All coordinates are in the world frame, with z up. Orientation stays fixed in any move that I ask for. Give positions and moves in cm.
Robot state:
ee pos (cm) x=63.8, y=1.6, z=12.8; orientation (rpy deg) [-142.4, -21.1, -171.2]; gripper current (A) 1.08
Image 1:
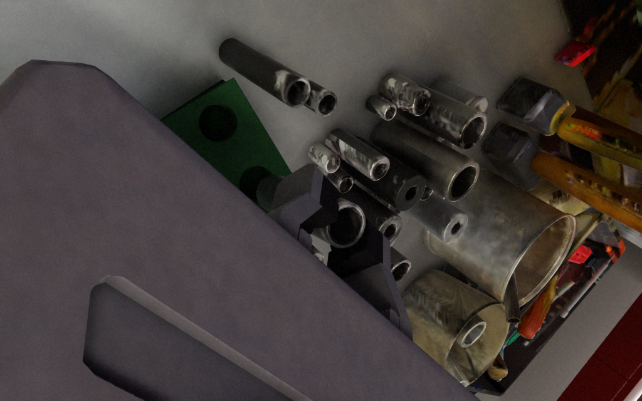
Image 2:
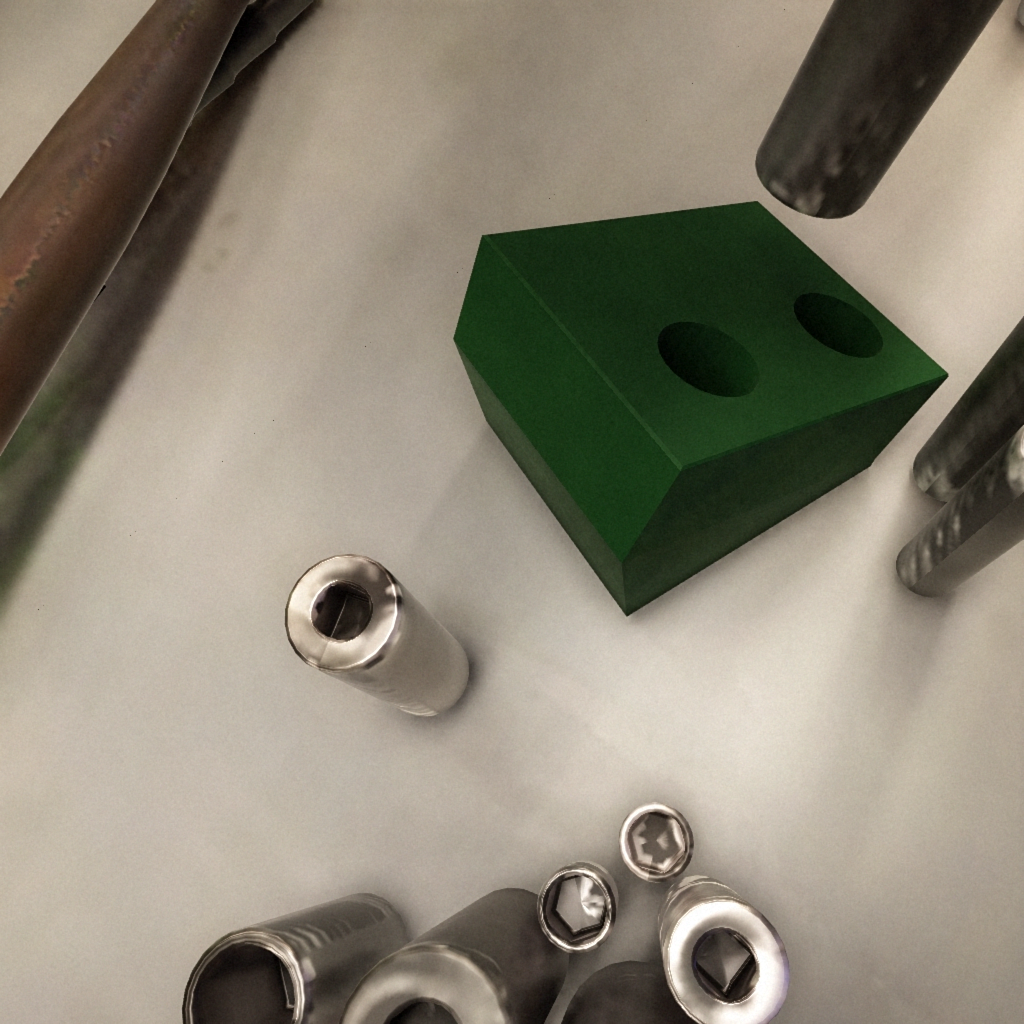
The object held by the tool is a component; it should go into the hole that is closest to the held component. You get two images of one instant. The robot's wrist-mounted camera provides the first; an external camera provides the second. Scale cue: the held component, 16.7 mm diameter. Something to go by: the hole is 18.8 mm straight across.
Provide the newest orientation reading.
[-142.4, -21.1, -171.2]
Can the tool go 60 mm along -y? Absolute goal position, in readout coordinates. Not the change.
x=63.8, y=-4.4, z=12.8
